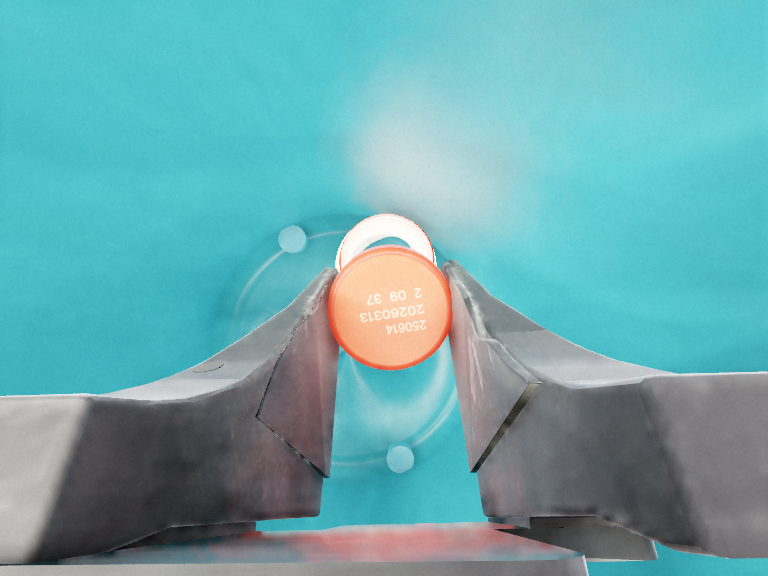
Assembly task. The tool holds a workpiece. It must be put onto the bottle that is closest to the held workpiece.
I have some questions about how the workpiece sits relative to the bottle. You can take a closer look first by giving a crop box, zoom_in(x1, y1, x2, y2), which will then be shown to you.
zoom_in(250, 150, 560, 460)
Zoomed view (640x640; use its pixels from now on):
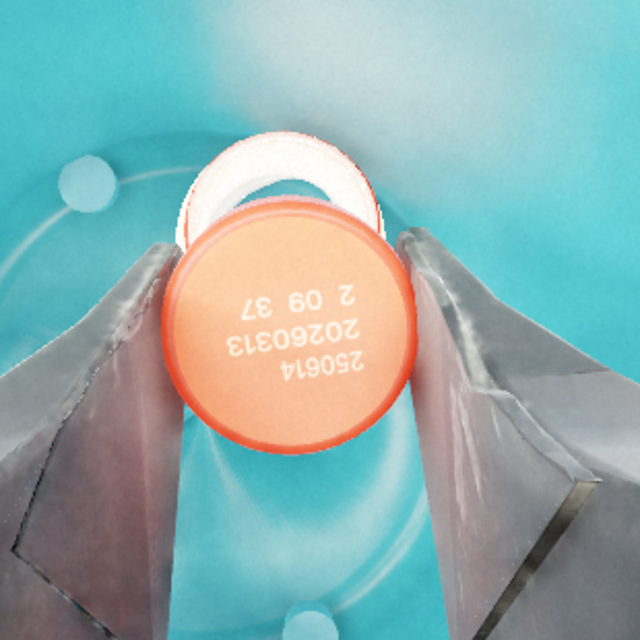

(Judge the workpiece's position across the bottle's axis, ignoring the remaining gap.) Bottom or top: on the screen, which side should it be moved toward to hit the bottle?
top

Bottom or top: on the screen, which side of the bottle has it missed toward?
bottom

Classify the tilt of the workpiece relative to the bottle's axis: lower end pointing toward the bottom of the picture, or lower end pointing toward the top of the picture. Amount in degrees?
up, 8.8°

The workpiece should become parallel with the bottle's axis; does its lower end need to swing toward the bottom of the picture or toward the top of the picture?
down

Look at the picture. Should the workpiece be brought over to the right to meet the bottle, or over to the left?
left

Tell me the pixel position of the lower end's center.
[289, 317]

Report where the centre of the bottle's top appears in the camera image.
[282, 227]

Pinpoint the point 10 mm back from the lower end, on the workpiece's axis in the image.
[290, 331]

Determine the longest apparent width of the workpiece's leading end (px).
244 px

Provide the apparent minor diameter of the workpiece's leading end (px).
238 px

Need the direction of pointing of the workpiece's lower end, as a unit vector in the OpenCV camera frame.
[0.00, -0.16, 0.99]

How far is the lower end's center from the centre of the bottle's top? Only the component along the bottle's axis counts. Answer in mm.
Unclear from nearly end-on: roughly 10 to 27 mm. A side view would settle it.

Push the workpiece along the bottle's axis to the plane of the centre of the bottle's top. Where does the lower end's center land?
[287, 312]

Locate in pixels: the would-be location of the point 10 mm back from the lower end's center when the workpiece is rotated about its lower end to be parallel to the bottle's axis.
[290, 320]
